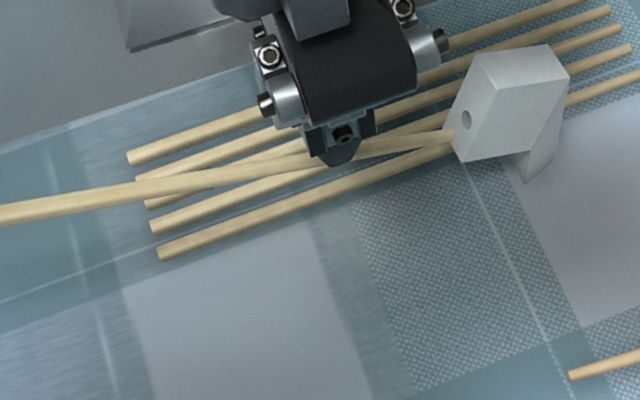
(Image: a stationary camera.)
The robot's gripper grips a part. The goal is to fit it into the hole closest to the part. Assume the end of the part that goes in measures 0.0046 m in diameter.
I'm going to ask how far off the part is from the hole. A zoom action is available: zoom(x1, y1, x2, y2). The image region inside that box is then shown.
zoom(320, 10, 520, 210)
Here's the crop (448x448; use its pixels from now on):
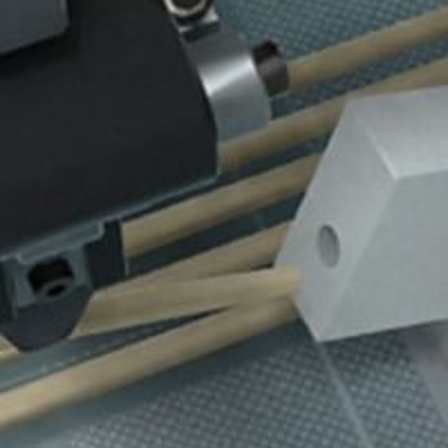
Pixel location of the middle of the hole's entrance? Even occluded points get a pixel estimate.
(328, 246)
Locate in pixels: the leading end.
(297, 278)
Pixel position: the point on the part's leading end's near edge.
(304, 277)
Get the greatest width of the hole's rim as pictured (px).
43 px
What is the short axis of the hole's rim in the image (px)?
22 px
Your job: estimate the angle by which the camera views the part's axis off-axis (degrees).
61°
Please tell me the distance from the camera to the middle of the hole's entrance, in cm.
39.6 cm
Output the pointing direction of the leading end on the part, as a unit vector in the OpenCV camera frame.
[0.91, -0.18, 0.37]
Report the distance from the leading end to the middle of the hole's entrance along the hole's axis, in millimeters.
11 mm
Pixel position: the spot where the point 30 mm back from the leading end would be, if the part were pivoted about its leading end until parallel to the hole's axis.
(116, 310)
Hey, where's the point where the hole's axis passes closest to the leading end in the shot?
(267, 256)
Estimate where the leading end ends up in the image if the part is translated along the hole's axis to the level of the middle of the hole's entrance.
(359, 267)
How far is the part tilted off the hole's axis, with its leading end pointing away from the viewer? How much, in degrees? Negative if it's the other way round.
-2
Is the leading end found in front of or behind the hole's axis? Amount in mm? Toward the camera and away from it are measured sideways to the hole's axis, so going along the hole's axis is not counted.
in front, 8 mm
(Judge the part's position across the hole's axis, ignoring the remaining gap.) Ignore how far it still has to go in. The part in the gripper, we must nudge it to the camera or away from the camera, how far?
Away from the camera, 8 mm.
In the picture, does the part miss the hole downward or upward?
It misses downward in the picture.
